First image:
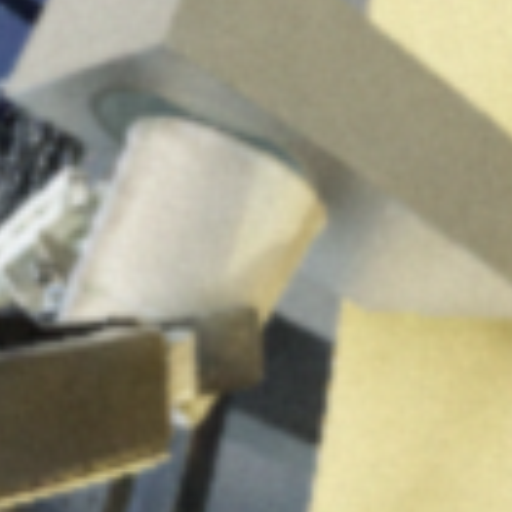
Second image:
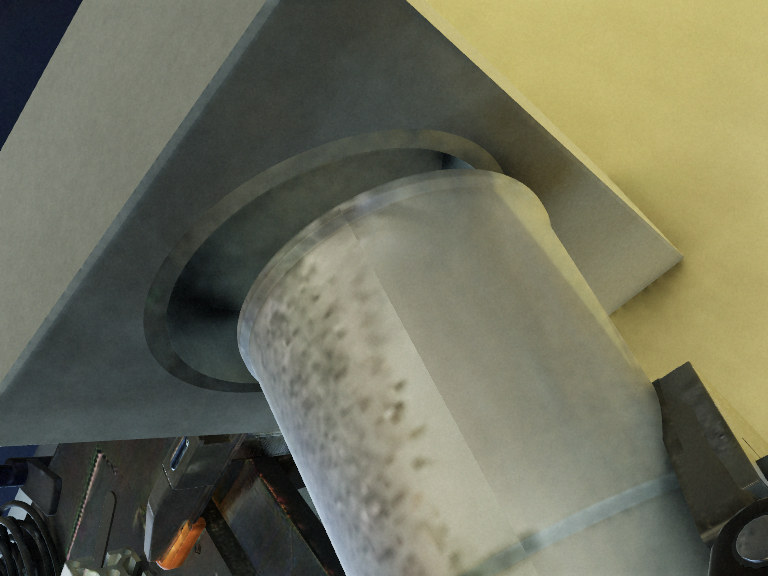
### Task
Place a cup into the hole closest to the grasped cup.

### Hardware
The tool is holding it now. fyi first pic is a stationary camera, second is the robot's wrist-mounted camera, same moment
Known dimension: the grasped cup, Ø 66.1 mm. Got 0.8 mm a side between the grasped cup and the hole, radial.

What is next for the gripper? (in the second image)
Swing the cup's back end 2 degrees to the right and 5 degrees away from the viewer, pivoting on its leading end. Shift the cup 8.4 mm to the left and 5.5 mm toward the viewer. Then push it straight in.
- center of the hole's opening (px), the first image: x=202, y=148
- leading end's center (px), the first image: x=226, y=177
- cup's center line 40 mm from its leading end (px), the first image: x=169, y=293
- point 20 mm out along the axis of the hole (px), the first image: x=179, y=207
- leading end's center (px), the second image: x=401, y=298
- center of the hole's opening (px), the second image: x=345, y=285
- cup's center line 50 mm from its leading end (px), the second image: x=533, y=544
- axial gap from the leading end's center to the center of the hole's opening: 5.7 mm
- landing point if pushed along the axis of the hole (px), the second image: x=388, y=277
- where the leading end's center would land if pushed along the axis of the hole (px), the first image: x=233, y=161
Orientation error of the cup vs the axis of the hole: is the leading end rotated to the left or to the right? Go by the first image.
right
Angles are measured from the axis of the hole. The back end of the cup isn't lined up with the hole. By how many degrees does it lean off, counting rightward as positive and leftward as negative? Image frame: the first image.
-5°
